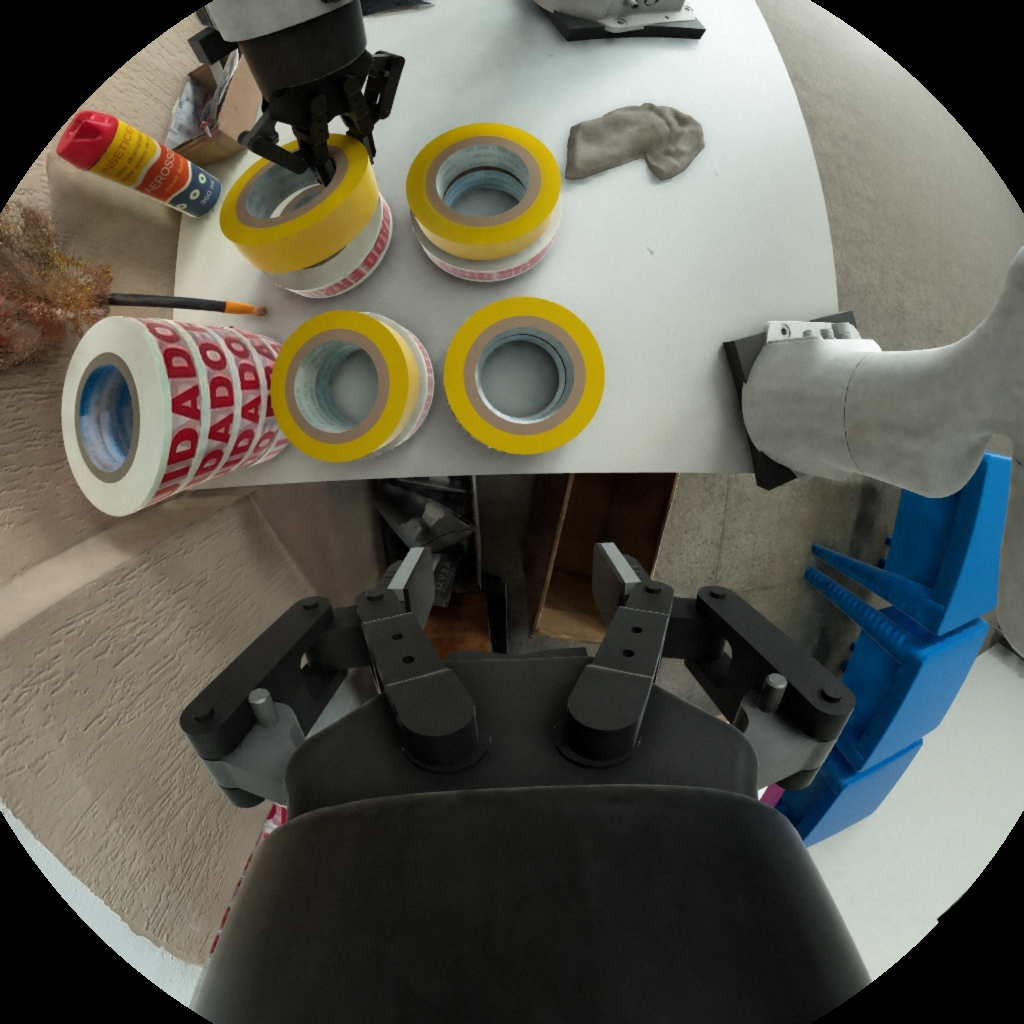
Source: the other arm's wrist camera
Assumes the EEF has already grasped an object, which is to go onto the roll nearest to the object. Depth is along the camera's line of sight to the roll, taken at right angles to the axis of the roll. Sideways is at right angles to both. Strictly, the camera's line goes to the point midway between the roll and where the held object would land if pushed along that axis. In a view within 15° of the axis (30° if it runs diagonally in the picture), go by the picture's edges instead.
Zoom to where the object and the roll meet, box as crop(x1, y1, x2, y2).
crop(170, 80, 500, 410)
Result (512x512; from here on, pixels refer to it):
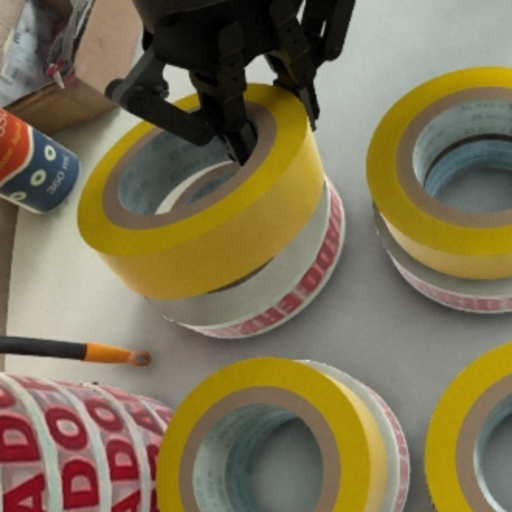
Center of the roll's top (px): [224, 224]
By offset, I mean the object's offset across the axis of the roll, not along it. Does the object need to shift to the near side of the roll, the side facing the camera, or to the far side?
far
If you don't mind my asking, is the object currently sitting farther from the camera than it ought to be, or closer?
closer
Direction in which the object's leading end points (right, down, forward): [-0.06, 0.02, 1.00]
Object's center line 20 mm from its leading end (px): [200, 185]
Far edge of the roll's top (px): [165, 177]
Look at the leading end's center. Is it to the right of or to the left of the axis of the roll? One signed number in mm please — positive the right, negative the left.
3.7
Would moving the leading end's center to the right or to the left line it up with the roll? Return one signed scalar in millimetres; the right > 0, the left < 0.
-3.7
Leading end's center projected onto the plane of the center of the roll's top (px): [246, 235]
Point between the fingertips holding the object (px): [275, 137]
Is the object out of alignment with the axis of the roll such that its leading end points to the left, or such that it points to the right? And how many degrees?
14° left
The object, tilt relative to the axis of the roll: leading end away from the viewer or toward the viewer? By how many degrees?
11° toward
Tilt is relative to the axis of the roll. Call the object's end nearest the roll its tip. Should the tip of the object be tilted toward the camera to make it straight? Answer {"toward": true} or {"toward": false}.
{"toward": false}
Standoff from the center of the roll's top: 50.3 mm
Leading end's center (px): [212, 207]
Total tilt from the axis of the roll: 18°
